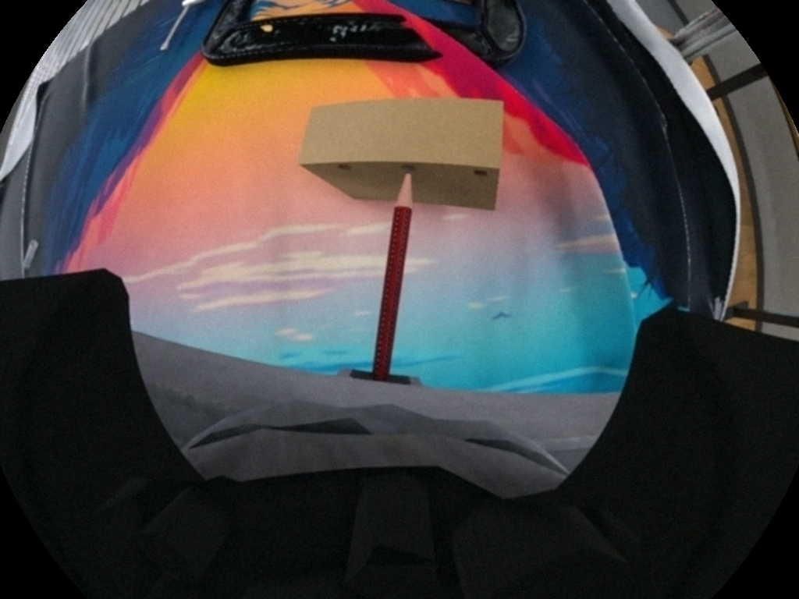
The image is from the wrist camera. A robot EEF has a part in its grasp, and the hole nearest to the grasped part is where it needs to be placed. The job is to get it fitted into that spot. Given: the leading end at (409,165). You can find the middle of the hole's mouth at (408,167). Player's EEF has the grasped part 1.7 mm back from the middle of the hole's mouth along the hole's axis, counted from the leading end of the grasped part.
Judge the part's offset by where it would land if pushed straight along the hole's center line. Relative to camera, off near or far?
Near
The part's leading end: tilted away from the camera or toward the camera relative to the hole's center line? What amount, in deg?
1° toward
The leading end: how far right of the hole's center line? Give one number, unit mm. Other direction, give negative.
0.2
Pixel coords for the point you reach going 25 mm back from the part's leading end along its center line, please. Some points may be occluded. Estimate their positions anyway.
(401,222)
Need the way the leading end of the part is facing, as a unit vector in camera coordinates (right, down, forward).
[0.14, -0.99, -0.09]
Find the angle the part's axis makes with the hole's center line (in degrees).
1
